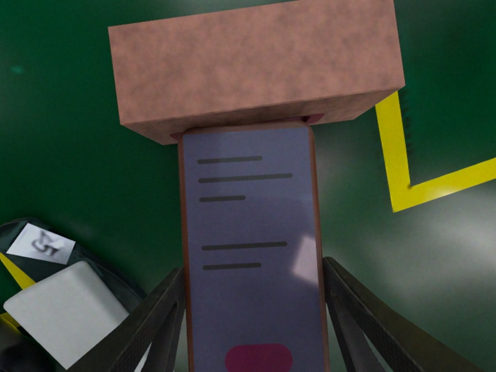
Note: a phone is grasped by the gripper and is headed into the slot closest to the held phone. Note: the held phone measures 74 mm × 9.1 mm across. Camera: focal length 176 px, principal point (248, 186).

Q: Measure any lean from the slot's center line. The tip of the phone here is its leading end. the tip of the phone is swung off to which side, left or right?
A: right
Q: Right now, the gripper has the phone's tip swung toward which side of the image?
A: Right
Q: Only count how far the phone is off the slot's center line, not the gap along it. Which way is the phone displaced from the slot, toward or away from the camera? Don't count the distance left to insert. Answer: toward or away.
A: toward
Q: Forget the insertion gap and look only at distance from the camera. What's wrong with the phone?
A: Too close to the camera.
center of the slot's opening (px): (247, 127)
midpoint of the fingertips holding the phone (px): (253, 268)
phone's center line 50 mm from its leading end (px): (250, 215)
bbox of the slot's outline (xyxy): [181, 115, 312, 139]
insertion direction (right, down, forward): [-0.13, -0.99, 0.01]
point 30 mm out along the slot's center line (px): (253, 174)
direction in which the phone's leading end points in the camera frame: [-0.06, -1.00, 0.03]
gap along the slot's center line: 2.9 mm
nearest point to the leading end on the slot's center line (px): (247, 132)
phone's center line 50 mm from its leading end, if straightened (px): (256, 214)
